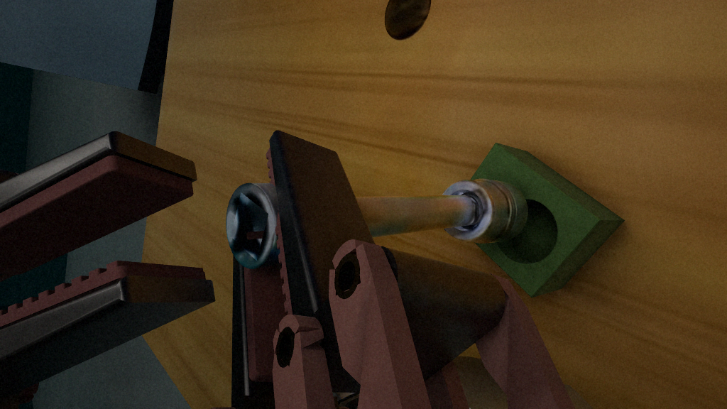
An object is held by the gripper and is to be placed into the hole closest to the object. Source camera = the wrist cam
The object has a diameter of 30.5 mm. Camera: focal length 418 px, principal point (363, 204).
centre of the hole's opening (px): (524, 231)
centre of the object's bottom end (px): (498, 211)
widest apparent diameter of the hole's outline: 65 px
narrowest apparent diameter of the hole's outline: 63 px
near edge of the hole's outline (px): (557, 231)
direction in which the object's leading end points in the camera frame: [0.67, 0.03, 0.75]
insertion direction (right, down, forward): [0.71, 0.03, 0.71]
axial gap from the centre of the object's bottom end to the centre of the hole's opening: 3.8 mm
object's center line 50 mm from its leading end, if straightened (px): (441, 209)
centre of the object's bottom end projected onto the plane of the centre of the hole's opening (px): (502, 211)
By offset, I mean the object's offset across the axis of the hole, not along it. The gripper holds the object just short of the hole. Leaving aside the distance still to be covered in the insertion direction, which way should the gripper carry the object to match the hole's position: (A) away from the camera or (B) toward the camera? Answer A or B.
B
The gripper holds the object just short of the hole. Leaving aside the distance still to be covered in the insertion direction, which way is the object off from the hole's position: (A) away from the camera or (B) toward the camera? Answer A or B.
A
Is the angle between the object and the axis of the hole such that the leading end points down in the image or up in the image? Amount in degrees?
0°
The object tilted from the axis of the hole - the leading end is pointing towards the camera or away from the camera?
away
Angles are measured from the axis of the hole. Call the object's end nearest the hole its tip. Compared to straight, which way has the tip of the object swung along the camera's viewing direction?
Away from the camera
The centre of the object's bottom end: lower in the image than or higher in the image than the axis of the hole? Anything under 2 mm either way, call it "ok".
higher
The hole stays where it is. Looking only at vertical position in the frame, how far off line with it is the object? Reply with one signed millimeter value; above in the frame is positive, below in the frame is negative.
+9.8 mm
